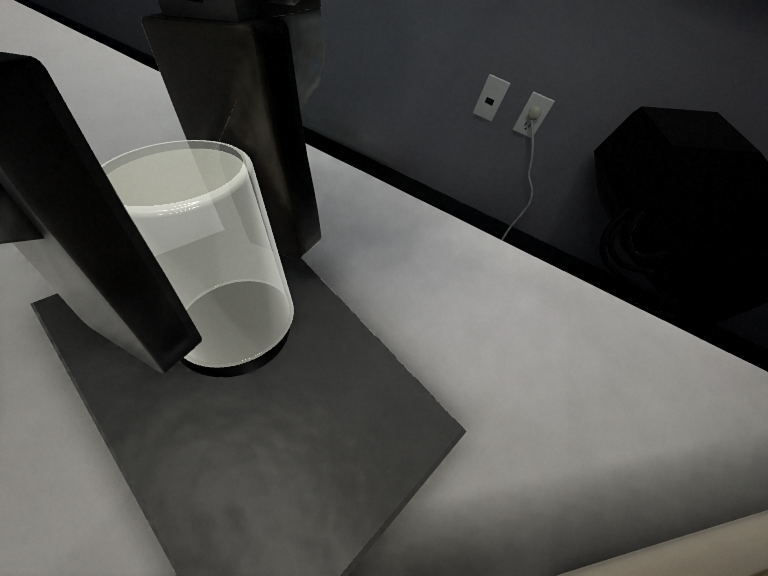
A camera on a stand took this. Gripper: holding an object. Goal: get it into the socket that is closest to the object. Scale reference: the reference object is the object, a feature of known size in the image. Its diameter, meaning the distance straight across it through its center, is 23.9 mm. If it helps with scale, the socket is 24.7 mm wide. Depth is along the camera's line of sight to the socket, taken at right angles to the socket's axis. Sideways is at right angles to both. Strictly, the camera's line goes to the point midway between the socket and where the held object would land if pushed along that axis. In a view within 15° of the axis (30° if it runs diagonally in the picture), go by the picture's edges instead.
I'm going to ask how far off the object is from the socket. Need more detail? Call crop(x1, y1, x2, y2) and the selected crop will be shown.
crop(90, 120, 440, 470)
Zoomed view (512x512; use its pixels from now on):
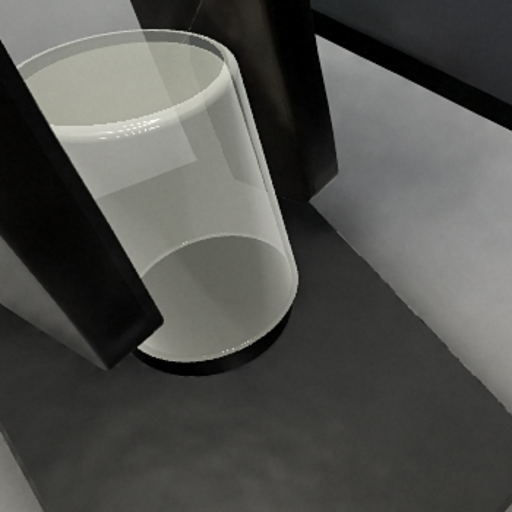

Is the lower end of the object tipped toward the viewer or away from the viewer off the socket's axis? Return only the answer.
toward

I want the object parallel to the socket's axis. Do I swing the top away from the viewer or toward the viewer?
toward

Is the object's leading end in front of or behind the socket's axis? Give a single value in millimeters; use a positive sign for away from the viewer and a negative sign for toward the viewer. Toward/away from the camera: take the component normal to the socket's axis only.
-1.7

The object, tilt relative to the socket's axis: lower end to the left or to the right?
right

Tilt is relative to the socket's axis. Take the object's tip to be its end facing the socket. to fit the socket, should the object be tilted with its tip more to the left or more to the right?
left

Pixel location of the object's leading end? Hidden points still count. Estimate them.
x=213, y=290

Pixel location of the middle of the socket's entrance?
x=208, y=298

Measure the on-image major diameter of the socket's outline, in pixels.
180 px

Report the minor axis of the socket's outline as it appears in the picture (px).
140 px

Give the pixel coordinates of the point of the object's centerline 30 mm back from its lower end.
x=131, y=100

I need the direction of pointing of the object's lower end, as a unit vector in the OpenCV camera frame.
[-0.03, 0.70, 0.71]

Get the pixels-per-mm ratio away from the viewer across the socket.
5.6

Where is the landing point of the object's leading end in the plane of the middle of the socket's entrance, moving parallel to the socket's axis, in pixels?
x=216, y=306
